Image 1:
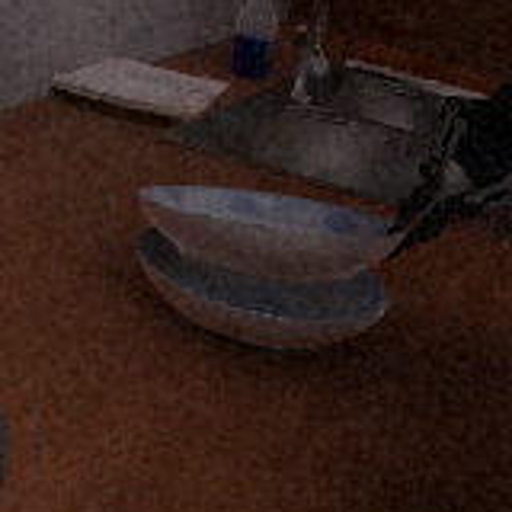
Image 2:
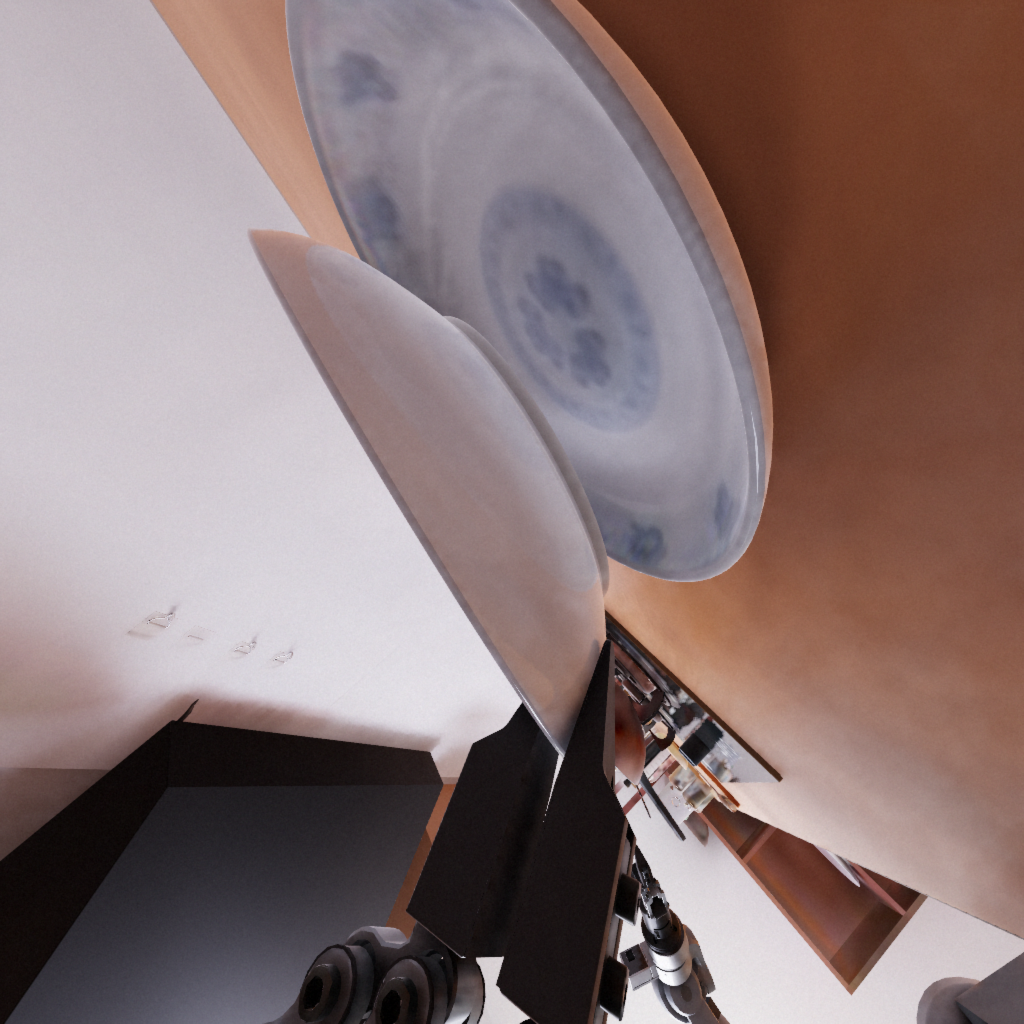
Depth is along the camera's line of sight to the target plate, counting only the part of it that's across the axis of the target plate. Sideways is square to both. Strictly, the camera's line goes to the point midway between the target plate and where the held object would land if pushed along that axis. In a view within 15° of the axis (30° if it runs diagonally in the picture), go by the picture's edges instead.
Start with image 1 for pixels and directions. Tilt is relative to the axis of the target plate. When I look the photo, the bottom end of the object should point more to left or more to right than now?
left
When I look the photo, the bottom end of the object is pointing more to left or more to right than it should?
right
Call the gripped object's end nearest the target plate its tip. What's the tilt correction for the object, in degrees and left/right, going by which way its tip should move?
5° left
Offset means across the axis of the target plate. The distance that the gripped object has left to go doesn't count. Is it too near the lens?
Yes
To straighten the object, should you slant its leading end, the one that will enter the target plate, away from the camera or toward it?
away
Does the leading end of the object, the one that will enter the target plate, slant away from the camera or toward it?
toward
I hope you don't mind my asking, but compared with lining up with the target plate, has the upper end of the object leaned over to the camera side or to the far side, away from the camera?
Far side
